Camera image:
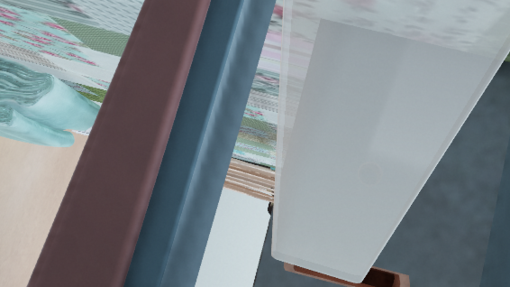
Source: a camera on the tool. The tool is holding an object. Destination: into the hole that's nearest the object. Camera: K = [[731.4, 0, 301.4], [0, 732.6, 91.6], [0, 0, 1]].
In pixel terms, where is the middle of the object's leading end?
(316, 268)
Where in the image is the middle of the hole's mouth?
(346, 272)
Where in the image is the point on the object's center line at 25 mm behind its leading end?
(322, 248)
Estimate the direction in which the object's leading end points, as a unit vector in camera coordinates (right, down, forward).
[-0.05, 0.44, 0.89]
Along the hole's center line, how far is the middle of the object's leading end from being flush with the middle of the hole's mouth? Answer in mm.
Hard to tell from nearly end-on: roughly 0 to 6 mm. A look from the side would settle it.
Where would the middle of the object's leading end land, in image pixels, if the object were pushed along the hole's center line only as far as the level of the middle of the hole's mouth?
(316, 267)
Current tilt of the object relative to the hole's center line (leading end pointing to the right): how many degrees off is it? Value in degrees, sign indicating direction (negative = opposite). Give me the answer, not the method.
-5
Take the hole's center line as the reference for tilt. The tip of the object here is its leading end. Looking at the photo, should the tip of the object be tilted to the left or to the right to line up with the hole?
To the right.
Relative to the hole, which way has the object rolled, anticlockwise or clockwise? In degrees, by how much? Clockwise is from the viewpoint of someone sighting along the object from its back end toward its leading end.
Clockwise, 2°
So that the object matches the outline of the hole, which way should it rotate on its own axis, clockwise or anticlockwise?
Anticlockwise
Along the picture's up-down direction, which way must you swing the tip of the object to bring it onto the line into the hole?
Upward
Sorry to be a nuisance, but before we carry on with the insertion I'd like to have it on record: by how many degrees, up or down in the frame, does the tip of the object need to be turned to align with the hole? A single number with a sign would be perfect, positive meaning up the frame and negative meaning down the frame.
+17°
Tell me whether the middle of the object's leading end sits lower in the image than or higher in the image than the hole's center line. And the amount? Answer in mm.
Higher, 1.6 mm
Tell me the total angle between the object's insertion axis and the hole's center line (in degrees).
17°
